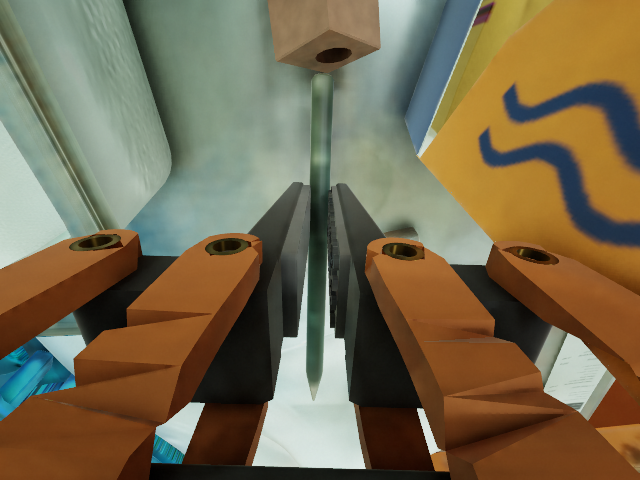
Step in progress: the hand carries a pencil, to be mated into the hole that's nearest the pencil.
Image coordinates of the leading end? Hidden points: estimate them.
[322, 76]
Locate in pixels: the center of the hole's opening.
[333, 55]
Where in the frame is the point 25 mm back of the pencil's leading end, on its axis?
[320, 148]
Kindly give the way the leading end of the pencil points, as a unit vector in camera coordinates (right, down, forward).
[0.03, -0.97, -0.23]
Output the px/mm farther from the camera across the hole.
1.1
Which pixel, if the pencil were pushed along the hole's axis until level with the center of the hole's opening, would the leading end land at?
[321, 59]
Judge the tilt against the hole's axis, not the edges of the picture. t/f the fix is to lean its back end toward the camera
false
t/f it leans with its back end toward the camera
true
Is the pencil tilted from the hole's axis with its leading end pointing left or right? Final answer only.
Right
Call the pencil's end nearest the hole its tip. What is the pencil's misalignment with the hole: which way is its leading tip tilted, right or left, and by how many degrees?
Right, 8 degrees
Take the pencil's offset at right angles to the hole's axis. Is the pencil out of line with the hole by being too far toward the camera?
No
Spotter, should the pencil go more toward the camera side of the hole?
Yes
